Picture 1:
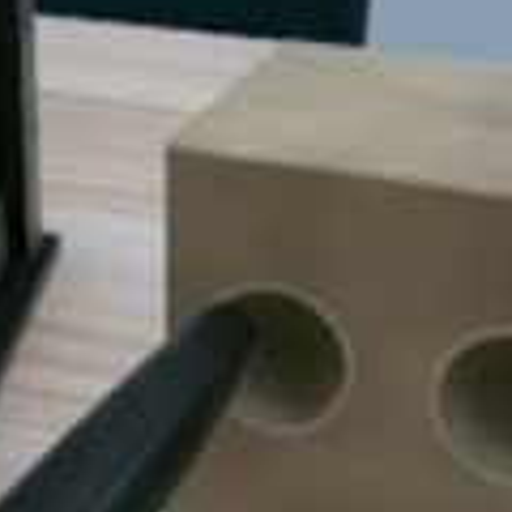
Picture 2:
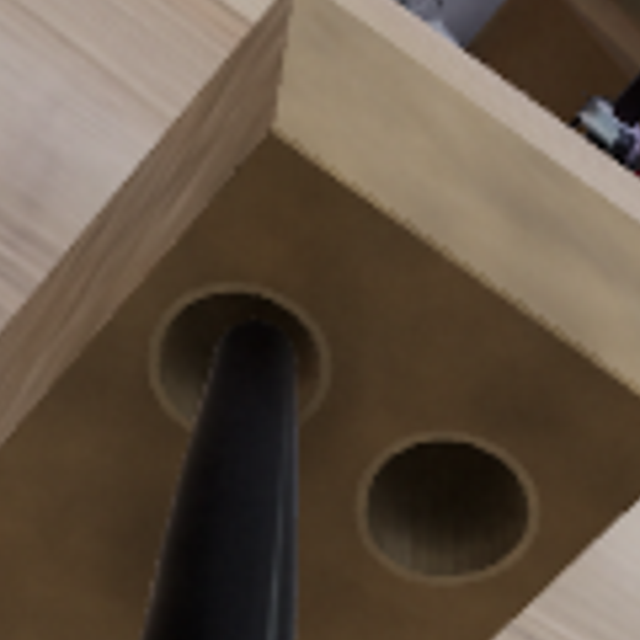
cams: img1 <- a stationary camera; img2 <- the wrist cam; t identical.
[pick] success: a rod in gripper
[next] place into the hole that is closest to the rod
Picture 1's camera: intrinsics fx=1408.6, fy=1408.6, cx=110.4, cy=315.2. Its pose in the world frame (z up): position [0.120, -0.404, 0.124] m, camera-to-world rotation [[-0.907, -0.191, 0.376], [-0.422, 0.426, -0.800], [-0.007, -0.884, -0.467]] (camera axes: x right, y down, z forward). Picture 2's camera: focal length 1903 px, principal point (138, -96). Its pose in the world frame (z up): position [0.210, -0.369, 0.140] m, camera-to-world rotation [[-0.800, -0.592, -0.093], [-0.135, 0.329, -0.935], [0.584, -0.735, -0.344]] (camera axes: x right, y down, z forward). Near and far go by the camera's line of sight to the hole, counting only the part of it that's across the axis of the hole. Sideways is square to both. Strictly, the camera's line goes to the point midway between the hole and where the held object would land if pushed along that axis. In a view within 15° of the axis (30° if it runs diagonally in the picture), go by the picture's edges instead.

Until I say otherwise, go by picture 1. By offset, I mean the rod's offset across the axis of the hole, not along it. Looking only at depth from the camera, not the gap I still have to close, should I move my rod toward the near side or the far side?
Toward the far side.
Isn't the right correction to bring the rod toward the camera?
No
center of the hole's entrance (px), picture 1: (272, 360)
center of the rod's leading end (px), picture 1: (235, 328)
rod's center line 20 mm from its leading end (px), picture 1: (155, 426)
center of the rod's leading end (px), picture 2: (256, 344)
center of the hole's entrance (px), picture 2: (237, 364)
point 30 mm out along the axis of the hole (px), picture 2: (206, 571)
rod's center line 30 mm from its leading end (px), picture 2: (227, 557)
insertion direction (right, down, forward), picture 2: [0.13, -0.33, 0.93]
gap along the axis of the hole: 0.63 cm
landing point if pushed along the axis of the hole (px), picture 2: (261, 307)
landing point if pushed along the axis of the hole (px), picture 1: (256, 301)
